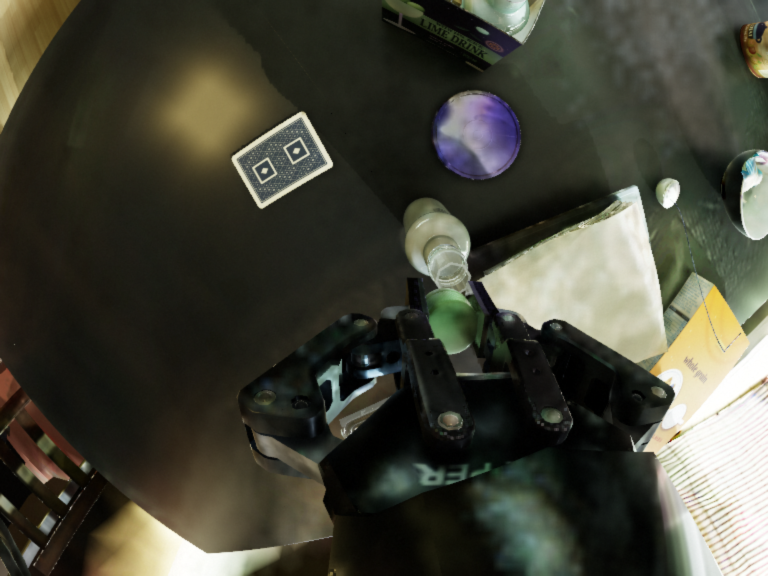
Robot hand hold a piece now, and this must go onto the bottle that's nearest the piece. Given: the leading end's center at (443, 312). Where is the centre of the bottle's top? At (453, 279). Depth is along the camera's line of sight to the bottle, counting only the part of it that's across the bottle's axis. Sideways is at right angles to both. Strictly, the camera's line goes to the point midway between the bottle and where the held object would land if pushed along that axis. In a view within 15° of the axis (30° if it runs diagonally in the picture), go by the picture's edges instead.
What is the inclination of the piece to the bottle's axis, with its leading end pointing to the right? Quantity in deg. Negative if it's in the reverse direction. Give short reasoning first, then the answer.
Leading end at (443, 312)
20 mm back along its center line: (450, 326)
If it were straight, that would be at (449, 333)
The difference has a component of 2.9 px to the right
At about 2.29 px/mm, that's 2.9 / 2.29 = 1.3 mm
Its rear end leans asin(1.3 / 20) = 4° that way, so its leading end points to the left
=> -4
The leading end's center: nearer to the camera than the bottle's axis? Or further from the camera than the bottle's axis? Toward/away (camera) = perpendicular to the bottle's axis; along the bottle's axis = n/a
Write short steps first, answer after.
Leading end at (443, 312), bottle at (453, 279)
Gap along the axis ≈ 28.7 mm
Pushed straight on, it lands at (436, 289)
Its miss has a component of 3.1 px further from the camera
Scale that way ≈ 1.63 px/mm
Offset = 3.1 / 1.63 = 1.9 mm
=> Further
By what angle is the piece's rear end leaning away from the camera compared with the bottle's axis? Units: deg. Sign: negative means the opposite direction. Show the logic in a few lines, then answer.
Leading end at (443, 312)
20 mm back along its center line: (450, 326)
If it were straight, that would be at (449, 333)
The difference has a component of 6.2 px nearer to the camera
At about 1.95 px/mm, that's 6.2 / 1.95 = 3.2 mm
Its rear end leans asin(3.2 / 20) = 9° that way, so its leading end points further from the camera
=> -9
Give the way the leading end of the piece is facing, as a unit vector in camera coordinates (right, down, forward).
[0.02, -0.23, 0.97]
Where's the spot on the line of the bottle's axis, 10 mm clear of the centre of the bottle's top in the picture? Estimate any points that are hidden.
(456, 286)
